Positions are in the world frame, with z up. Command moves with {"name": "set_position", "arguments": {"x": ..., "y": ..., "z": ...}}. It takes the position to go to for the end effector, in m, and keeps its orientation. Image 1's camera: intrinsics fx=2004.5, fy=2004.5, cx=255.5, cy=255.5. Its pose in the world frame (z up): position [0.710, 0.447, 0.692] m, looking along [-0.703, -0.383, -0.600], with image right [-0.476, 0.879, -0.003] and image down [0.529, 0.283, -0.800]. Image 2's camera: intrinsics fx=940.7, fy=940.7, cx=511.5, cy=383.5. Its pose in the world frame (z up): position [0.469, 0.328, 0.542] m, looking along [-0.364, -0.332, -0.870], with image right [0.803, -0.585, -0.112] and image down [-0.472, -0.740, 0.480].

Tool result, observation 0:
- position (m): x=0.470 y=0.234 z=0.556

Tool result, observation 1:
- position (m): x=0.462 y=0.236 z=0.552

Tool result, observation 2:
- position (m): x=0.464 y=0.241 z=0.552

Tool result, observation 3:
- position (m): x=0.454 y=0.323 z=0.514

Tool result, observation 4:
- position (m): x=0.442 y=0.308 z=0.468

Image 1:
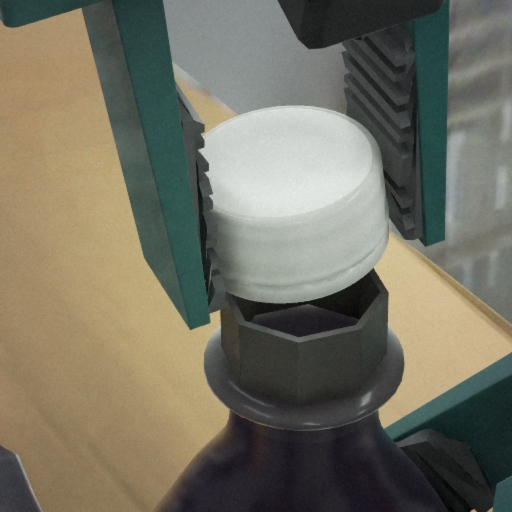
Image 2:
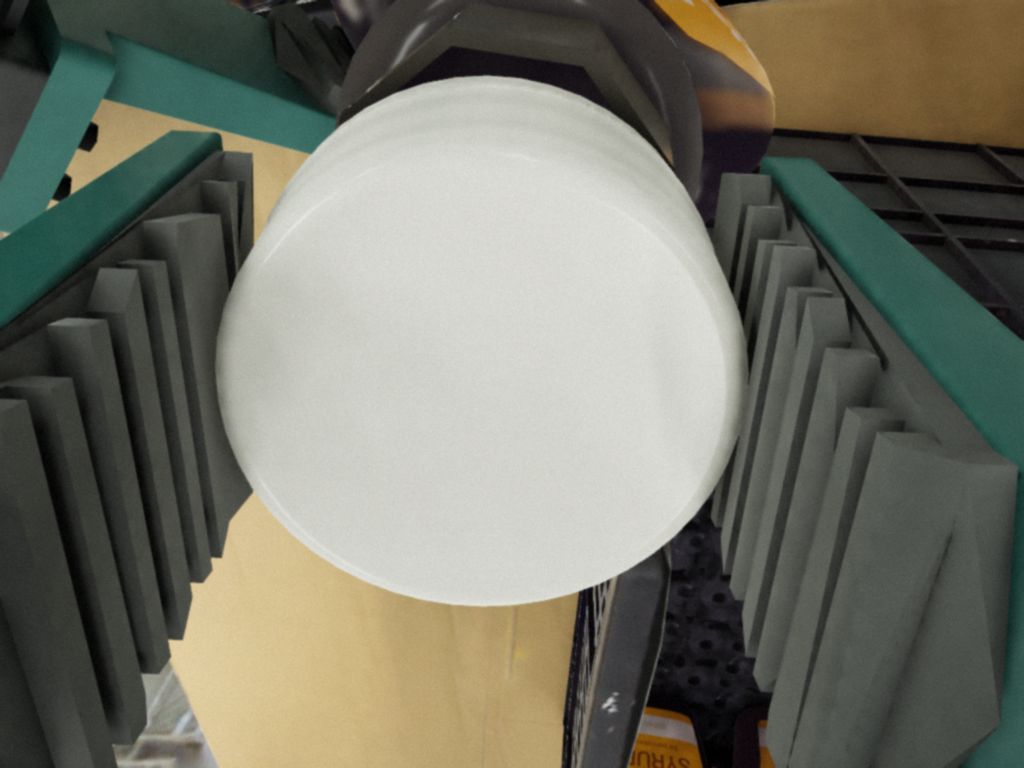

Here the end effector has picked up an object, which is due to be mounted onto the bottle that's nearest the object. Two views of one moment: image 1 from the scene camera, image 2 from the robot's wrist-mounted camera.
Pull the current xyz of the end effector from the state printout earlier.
x=0.442 y=0.308 z=0.468
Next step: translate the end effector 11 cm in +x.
{"name": "set_position", "arguments": {"x": 0.552, "y": 0.308, "z": 0.468}}
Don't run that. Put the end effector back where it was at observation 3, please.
{"name": "set_position", "arguments": {"x": 0.454, "y": 0.323, "z": 0.514}}
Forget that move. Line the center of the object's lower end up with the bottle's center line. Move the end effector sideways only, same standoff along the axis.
{"name": "set_position", "arguments": {"x": 0.445, "y": 0.312, "z": 0.468}}
